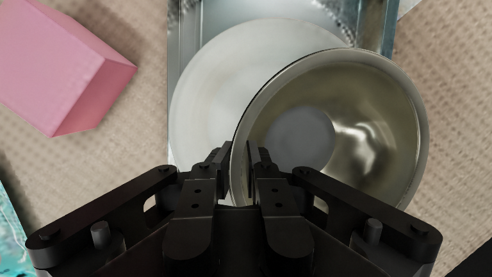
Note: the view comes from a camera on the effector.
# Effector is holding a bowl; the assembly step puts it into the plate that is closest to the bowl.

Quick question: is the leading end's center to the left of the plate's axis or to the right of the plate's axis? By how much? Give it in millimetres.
Right, 19 mm

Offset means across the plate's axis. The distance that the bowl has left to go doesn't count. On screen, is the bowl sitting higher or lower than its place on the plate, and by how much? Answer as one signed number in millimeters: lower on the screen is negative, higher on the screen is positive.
-10 mm

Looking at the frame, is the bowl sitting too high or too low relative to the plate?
Too low

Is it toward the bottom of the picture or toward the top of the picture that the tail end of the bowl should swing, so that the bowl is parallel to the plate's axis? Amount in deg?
Up, 3.5°

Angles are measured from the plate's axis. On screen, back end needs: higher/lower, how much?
Higher, 3.5°

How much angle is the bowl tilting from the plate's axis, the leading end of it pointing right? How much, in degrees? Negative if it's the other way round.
-11.1

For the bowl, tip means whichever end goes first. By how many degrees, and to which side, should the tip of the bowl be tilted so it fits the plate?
11.1° to the right

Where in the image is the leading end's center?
(300, 143)

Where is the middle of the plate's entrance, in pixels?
(274, 130)

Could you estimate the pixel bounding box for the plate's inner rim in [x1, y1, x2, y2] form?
[174, 23, 374, 220]

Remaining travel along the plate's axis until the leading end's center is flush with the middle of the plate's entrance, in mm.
Can't tell exactly from nearly end-on: about 4 to 26 mm. A side view would help.

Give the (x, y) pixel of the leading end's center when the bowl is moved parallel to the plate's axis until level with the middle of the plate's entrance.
(296, 140)
